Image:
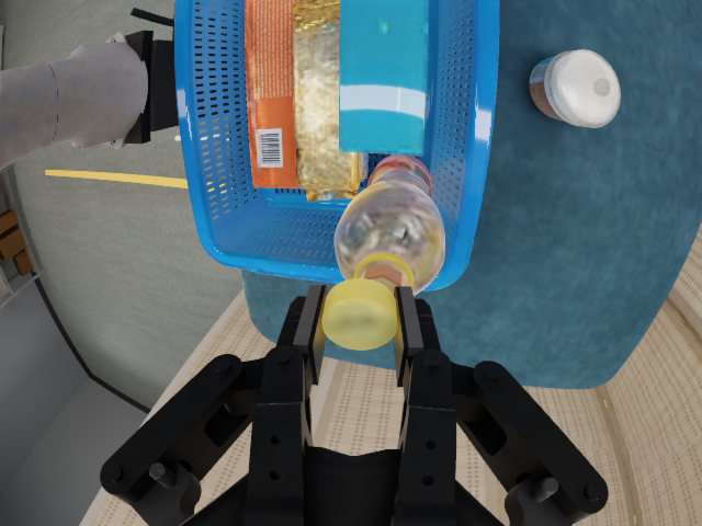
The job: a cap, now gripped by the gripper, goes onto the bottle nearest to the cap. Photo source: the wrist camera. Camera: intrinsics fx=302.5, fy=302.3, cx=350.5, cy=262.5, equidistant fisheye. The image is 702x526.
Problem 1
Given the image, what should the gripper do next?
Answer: Swing the cap's back end 8° to the left and 5° nearer to the camera, pivoting on its leading end. Move the cap 7.4 mm to the right and 5.1 mm further from the camera. Then guide it straight on.
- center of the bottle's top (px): [380, 296]
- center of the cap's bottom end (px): [360, 304]
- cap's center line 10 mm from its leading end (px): [359, 321]
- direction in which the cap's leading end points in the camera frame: [0.07, -0.59, 0.80]
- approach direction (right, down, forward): [0.20, -0.50, 0.84]
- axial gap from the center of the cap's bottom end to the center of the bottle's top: 15.2 mm
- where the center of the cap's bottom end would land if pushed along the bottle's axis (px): [366, 283]
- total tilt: 9°
